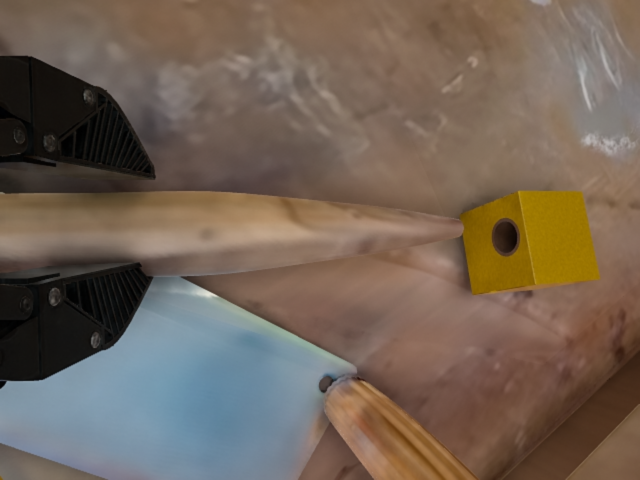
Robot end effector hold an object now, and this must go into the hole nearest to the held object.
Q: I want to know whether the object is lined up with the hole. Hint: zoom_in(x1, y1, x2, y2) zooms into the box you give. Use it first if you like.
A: zoom_in(360, 140, 550, 330)
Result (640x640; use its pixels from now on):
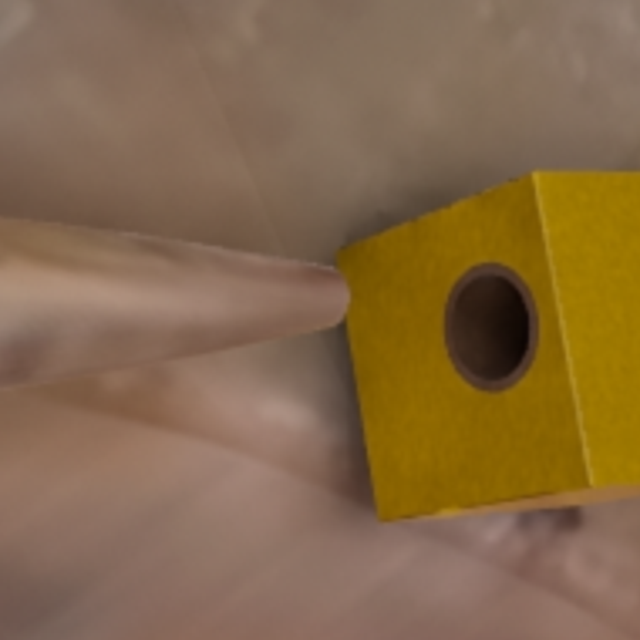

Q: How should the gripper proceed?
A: Shift the object 5.1 mm down in the image. Then guide it straight in.
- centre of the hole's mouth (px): (489, 327)
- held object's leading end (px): (341, 296)
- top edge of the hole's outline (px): (488, 273)
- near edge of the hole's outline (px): (530, 326)
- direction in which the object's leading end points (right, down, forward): [0.93, -0.02, 0.38]
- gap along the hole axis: 27.2 mm
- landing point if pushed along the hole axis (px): (488, 293)
